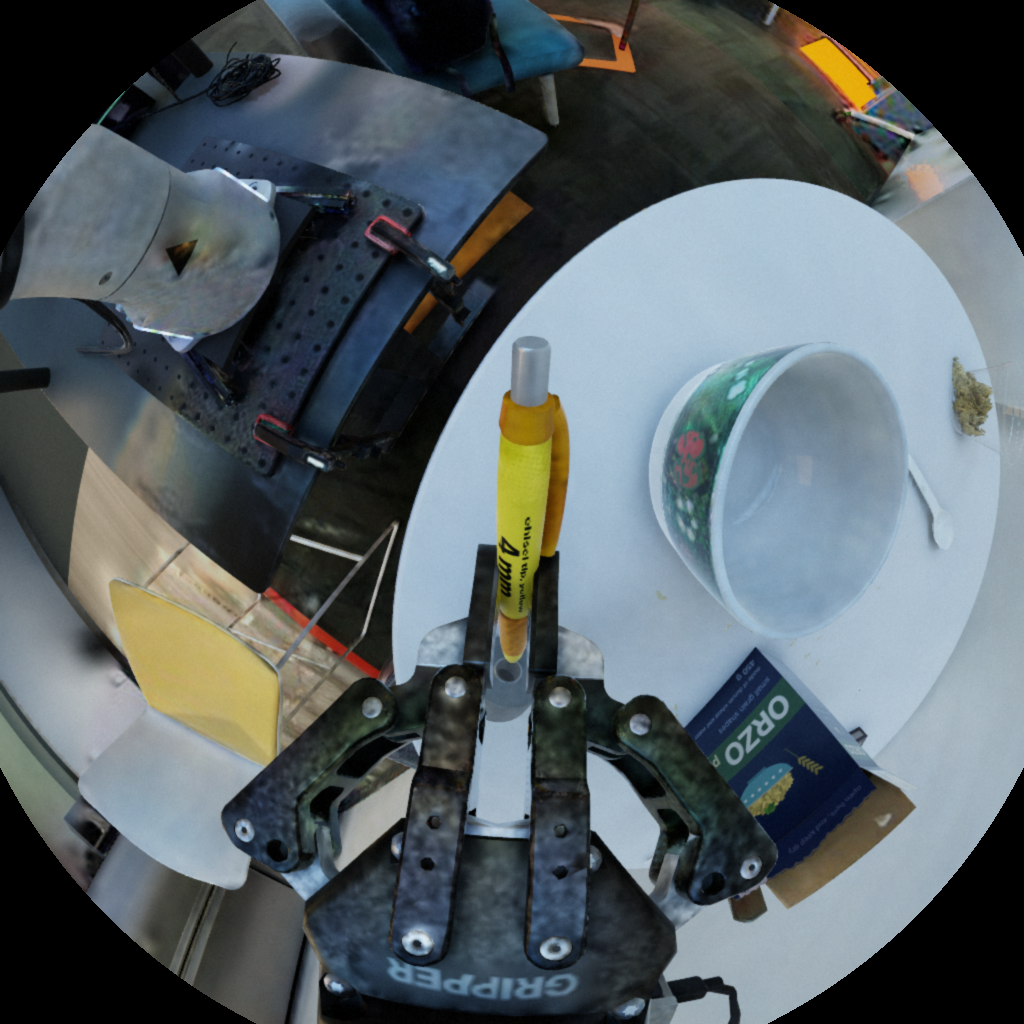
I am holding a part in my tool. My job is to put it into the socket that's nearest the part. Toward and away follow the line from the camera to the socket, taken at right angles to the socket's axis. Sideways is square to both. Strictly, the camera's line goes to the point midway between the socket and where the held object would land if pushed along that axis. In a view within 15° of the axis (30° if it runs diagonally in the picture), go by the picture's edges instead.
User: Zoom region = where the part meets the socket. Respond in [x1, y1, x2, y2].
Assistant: [460, 600, 560, 700]
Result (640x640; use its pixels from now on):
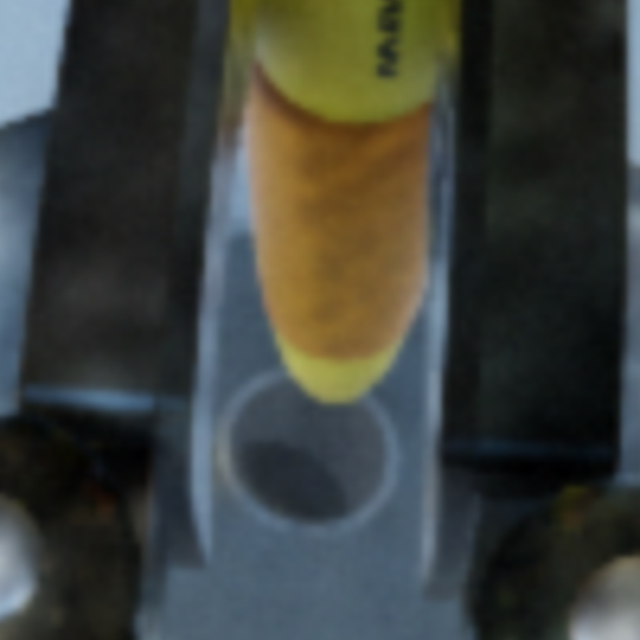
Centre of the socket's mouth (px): (308, 449)
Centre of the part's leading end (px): (335, 371)
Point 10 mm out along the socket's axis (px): (339, 396)
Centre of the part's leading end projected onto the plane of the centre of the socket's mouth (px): (304, 427)
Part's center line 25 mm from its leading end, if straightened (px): (426, 209)

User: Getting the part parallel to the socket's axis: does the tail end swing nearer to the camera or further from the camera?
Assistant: Further

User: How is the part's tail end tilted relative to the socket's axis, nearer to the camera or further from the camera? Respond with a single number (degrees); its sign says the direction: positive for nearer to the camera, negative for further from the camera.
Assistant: 8

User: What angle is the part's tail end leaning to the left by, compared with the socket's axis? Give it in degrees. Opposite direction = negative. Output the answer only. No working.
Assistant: 9

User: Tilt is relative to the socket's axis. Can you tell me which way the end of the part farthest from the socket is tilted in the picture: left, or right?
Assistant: Left

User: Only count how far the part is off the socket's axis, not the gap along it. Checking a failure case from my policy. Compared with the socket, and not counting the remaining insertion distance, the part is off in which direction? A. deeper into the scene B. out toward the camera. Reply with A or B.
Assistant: A

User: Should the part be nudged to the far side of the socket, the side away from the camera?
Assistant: No
